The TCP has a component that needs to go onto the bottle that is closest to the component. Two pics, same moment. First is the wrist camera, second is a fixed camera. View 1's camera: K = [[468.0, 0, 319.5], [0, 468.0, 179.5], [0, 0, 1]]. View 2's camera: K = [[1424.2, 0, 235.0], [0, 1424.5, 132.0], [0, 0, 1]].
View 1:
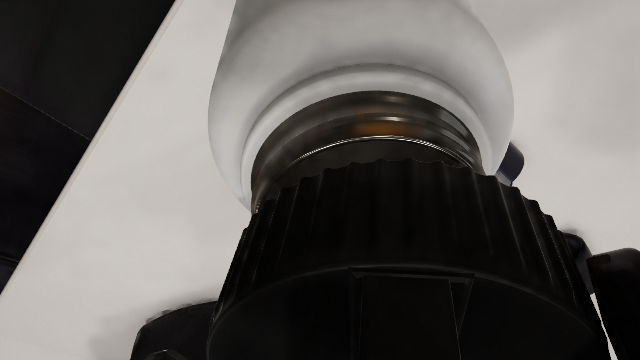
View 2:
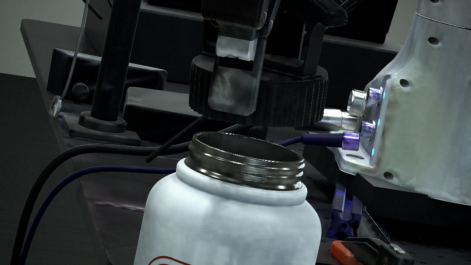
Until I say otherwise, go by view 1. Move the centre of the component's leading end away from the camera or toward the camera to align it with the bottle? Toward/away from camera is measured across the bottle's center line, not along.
Away
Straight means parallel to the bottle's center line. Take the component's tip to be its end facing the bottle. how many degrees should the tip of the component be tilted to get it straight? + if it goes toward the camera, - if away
+3°
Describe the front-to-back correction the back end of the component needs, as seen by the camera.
Leaning away from the camera
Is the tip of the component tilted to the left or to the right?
The tip is tilted to the right.
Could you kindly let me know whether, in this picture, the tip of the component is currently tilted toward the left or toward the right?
The tip is tilted toward the right.
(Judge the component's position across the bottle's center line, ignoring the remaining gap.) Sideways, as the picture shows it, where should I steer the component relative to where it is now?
Further left
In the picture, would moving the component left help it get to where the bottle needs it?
Yes
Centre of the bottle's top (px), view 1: [370, 228]
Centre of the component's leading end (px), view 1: [395, 282]
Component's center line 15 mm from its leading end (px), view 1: [396, 346]
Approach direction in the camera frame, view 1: [-0.02, -0.68, 0.73]
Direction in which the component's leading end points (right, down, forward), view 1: [0.10, -0.65, 0.75]
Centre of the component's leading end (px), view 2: [256, 110]
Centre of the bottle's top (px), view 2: [248, 146]
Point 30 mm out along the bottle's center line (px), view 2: [261, 88]
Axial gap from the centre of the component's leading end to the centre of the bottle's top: 18 mm
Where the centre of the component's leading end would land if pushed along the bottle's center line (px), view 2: [248, 144]
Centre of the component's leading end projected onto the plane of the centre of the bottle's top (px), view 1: [384, 219]
